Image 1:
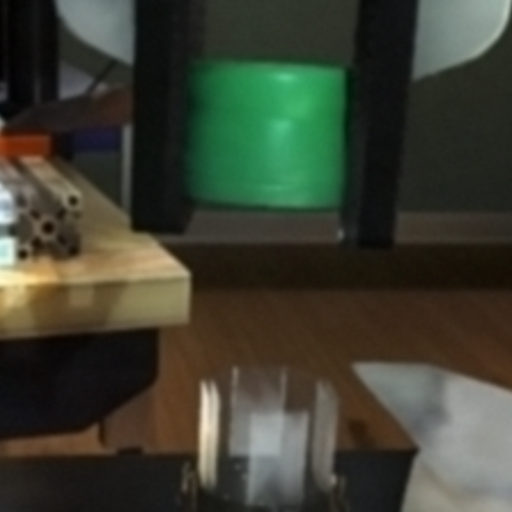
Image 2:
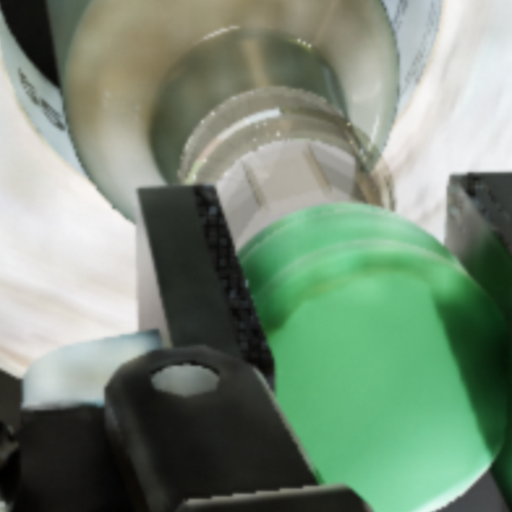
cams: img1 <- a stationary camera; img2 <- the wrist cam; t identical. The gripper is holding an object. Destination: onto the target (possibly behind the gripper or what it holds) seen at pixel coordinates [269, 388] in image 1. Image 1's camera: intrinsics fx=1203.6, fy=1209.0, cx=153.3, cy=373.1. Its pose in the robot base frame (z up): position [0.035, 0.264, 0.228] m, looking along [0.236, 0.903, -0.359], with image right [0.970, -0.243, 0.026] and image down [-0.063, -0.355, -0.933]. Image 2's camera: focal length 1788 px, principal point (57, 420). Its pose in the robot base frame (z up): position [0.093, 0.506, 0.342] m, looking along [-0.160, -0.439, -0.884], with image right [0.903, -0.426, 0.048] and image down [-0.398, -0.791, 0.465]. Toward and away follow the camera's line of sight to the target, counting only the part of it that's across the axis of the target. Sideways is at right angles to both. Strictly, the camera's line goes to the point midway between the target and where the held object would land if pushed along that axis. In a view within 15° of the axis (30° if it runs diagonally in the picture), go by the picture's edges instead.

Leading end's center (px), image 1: (263, 197)
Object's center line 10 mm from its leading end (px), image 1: (268, 126)
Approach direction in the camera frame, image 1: [-0.03, 0.93, 0.36]
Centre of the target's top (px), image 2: (313, 274)
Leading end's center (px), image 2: (334, 330)
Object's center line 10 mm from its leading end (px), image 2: (356, 366)
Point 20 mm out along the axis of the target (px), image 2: (349, 353)
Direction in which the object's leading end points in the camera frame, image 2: [-0.05, -0.36, 0.93]
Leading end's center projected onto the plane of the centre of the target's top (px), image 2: (288, 225)
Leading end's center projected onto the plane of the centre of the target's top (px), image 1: (253, 373)

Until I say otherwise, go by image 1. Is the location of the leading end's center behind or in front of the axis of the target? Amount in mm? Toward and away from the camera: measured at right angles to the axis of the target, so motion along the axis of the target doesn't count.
6.1 mm behind

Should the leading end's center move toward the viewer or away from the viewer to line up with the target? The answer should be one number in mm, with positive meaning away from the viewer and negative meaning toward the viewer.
-6.1

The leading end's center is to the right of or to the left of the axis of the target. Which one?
Left

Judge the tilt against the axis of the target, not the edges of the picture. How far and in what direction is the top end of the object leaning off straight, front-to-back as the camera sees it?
6° away from the camera

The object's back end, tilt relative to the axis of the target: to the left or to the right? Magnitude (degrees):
1° right

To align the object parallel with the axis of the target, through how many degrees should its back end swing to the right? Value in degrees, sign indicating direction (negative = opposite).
-1

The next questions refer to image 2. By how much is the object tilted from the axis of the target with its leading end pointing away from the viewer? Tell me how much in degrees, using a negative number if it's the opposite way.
+6

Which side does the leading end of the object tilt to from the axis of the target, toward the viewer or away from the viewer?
Away
